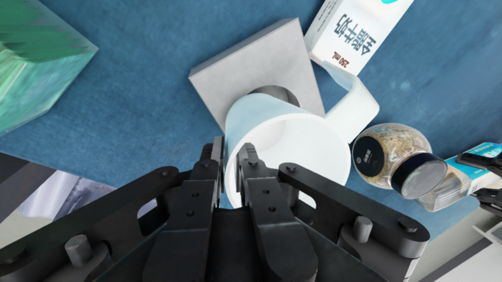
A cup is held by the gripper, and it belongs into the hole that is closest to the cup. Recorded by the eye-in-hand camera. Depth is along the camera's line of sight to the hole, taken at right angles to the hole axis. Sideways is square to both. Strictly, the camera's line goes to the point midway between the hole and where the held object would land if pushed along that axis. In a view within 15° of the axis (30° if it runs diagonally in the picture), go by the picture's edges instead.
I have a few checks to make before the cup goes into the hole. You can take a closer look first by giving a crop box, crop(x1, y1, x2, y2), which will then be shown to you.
crop(150, 30, 320, 200)
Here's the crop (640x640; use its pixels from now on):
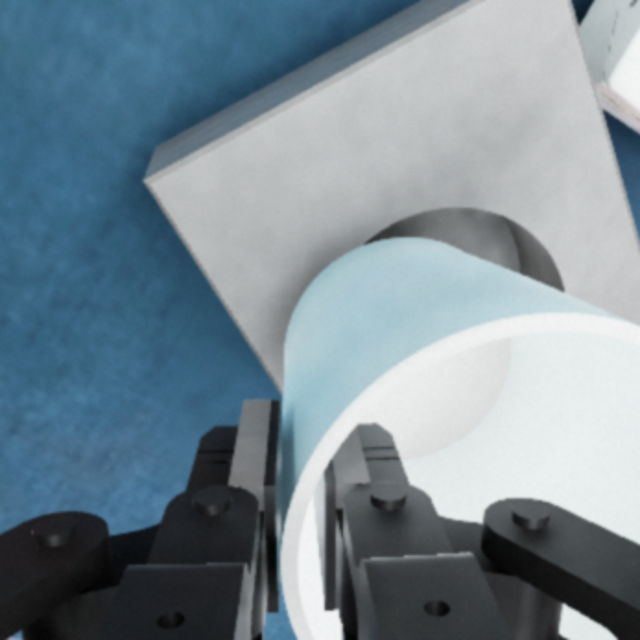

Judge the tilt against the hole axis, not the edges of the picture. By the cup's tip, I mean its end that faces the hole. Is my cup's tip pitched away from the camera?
Yes.

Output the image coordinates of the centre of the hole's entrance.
(445, 335)

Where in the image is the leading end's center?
(402, 356)

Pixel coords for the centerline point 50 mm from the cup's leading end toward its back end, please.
(446, 425)

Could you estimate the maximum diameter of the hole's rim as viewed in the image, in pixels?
258 px

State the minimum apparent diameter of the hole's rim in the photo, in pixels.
225 px

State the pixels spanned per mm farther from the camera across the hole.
3.0

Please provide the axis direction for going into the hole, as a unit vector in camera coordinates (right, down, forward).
[-0.19, -0.48, 0.86]

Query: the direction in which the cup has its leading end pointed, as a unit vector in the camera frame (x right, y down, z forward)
[-0.17, -0.38, 0.91]

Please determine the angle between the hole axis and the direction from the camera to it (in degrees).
28 degrees

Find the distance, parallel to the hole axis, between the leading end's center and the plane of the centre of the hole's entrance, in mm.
6.3 mm

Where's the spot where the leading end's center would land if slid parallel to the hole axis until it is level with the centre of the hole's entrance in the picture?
(397, 347)
